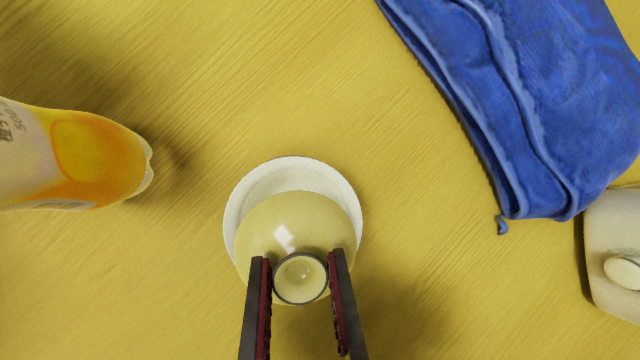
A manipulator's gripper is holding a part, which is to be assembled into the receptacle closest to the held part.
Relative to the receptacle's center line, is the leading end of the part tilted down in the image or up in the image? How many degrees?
up, 9°

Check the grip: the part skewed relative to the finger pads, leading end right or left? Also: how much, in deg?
left, 3°

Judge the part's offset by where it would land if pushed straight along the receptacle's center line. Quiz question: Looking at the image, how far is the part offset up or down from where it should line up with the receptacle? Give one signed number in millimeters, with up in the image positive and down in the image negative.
-13.1 mm

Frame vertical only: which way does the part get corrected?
Toward the top

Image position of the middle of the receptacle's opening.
[295, 225]

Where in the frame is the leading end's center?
[297, 249]

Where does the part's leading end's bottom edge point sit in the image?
[297, 303]

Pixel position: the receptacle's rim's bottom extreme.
[295, 292]

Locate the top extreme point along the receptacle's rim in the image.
[295, 157]

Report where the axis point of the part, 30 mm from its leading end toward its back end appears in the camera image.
[300, 278]

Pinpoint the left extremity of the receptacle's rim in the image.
[225, 227]

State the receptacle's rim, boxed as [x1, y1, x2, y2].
[225, 158, 359, 291]

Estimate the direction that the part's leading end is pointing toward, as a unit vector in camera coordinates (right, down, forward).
[-0.14, -0.17, 0.97]

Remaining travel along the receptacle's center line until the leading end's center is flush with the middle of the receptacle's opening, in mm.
Unclear when looking along the axis: probably 0 to 10 mm. A side view would settle it.

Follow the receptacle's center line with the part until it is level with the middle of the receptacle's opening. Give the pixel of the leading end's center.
[297, 245]

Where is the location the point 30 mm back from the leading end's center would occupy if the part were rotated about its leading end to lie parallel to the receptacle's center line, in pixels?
[298, 269]
